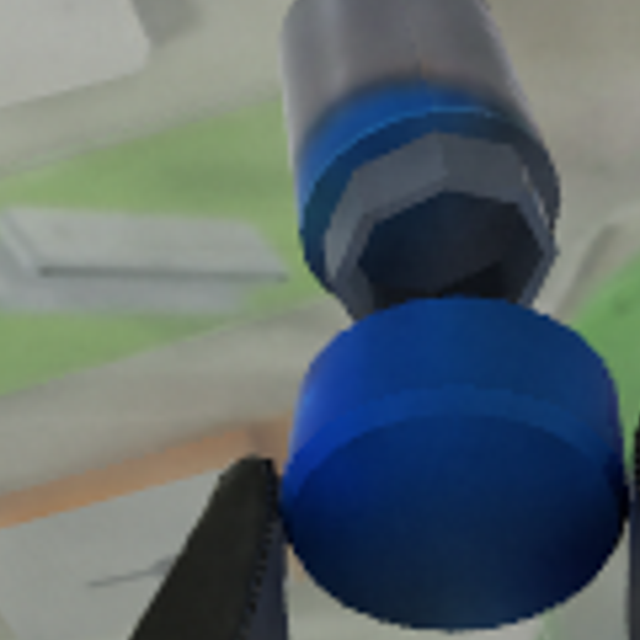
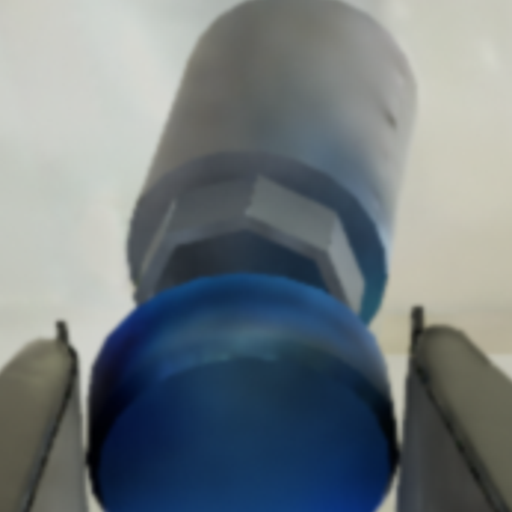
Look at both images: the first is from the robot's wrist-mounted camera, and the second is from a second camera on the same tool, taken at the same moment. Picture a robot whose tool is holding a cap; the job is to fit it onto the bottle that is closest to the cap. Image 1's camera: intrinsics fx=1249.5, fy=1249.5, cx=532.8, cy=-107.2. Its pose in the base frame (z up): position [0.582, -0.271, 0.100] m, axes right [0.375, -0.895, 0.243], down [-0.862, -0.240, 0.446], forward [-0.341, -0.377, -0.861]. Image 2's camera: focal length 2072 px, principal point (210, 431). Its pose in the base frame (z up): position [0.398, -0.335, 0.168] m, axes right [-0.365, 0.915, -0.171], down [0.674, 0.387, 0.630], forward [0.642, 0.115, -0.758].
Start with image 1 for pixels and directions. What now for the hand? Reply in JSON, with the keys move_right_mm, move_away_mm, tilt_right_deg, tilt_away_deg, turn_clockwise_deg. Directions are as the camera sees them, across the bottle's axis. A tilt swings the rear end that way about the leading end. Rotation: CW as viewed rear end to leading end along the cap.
{"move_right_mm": 2.1, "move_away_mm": -1.4, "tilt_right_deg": 12, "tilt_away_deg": 2, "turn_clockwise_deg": 0}
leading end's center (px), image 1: (458, 417)
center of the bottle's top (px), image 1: (446, 269)
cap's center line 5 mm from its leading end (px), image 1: (456, 471)
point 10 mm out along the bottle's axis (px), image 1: (468, 354)
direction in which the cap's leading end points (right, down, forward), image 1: [-0.04, -0.45, 0.89]
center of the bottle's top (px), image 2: (244, 310)
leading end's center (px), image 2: (238, 396)
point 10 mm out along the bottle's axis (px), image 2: (226, 377)
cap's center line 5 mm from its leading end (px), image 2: (241, 434)
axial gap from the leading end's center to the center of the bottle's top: 14.6 mm
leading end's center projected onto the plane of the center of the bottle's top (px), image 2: (264, 297)
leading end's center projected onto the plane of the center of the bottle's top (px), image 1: (427, 286)
